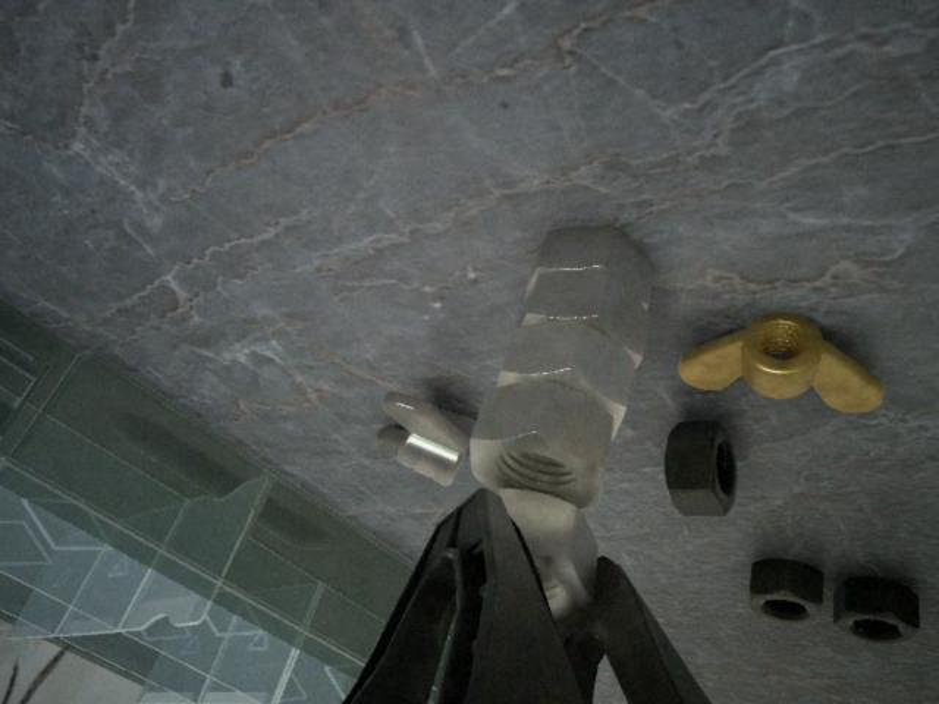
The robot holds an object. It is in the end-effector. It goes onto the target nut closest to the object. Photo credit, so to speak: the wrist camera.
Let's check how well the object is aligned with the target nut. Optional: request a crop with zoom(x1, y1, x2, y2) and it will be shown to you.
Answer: zoom(410, 340, 690, 620)
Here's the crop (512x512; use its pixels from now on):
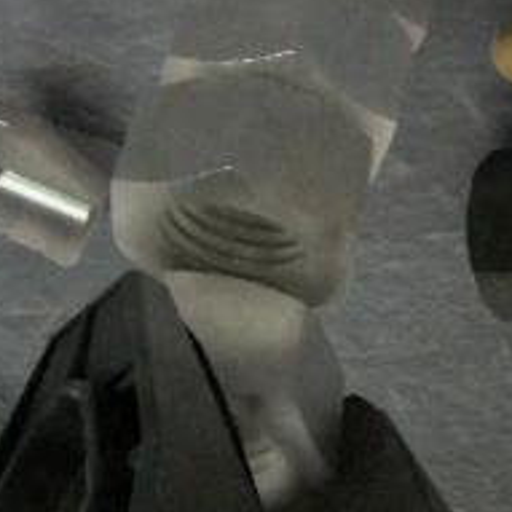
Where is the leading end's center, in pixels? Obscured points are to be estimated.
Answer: (216, 340)
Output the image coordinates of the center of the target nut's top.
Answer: (228, 254)
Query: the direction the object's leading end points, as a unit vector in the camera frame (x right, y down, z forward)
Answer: [0.19, -0.70, 0.69]
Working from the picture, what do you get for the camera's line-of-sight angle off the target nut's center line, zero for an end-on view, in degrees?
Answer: 62
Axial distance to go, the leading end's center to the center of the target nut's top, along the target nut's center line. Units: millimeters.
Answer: 4 mm
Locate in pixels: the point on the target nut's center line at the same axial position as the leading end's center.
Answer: (219, 287)
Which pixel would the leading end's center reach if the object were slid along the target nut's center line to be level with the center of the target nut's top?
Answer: (224, 308)
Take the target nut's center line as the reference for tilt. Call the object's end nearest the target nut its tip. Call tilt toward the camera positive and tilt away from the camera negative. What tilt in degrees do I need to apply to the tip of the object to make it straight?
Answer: +8°
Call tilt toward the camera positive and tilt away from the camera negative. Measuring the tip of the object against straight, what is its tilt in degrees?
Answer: -8°
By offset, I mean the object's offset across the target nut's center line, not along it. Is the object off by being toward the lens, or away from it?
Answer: Away from the lens, 11 mm.
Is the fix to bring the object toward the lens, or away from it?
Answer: Toward the lens, 11 mm.
